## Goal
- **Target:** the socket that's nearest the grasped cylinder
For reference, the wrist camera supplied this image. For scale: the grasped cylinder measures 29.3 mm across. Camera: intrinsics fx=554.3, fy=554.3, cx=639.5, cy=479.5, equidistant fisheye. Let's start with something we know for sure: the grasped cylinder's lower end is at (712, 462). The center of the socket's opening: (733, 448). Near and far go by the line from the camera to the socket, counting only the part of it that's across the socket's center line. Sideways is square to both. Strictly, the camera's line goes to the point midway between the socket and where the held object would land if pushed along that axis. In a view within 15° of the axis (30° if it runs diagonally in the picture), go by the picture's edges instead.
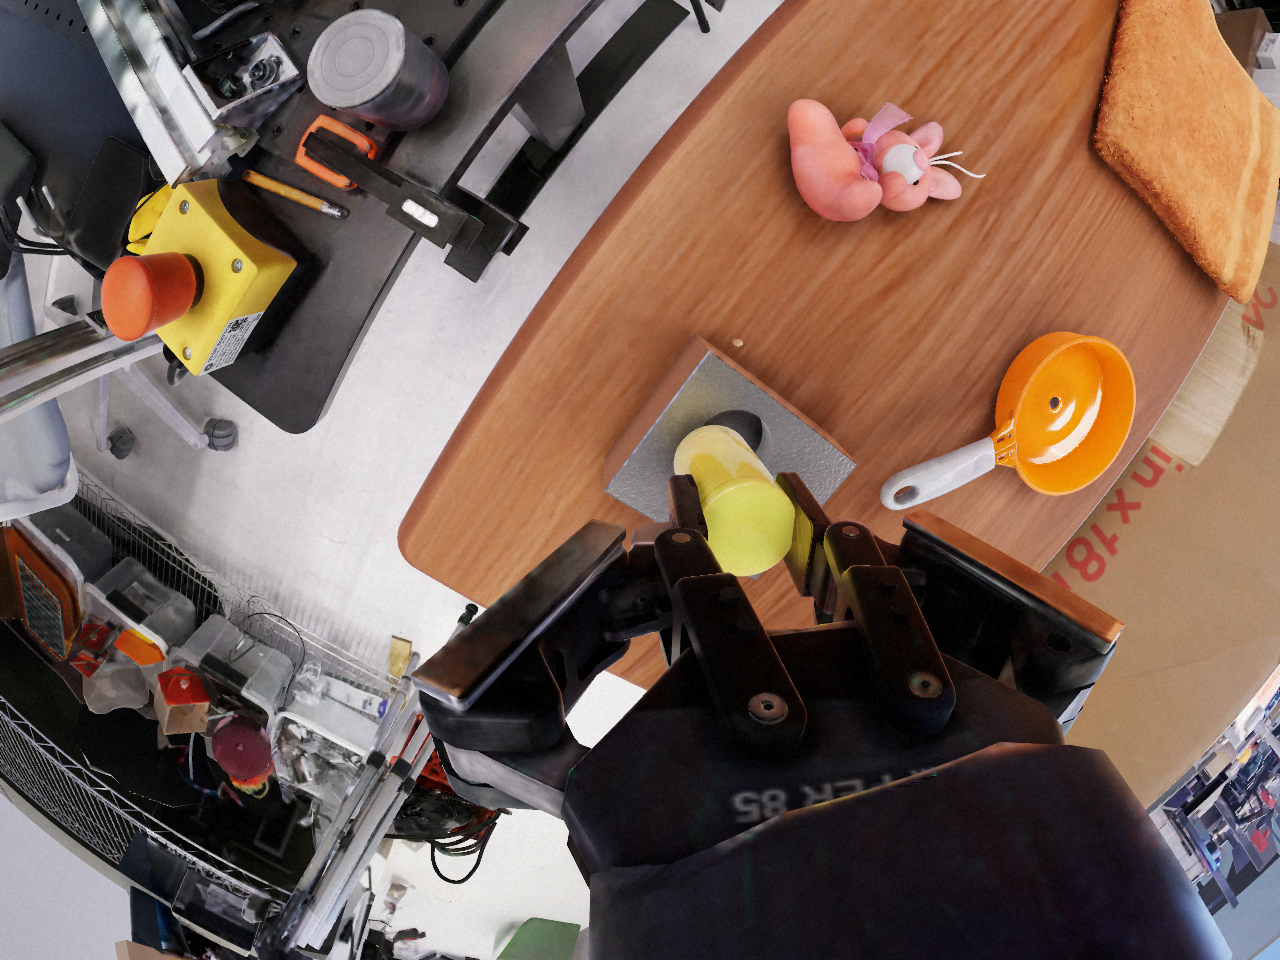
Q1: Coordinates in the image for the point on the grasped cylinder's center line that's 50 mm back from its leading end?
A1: (740, 517)
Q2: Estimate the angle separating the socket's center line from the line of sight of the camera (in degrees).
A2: 25°
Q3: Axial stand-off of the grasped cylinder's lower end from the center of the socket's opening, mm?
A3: 7.6 mm
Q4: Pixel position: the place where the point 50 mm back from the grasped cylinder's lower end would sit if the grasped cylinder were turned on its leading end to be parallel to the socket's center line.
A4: (739, 529)
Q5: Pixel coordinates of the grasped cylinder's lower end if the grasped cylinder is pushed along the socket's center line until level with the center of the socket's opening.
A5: (709, 454)
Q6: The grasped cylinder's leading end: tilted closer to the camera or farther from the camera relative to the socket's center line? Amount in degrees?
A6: Farther, 4°
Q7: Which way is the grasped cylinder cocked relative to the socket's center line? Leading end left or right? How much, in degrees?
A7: Left, 2°
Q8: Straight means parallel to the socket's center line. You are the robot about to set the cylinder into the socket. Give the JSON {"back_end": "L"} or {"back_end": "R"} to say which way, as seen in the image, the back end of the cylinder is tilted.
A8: {"back_end": "R"}
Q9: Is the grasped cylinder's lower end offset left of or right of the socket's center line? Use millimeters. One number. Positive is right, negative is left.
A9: -9.5
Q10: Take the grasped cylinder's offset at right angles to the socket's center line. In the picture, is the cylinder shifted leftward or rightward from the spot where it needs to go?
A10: It's shifted leftward.
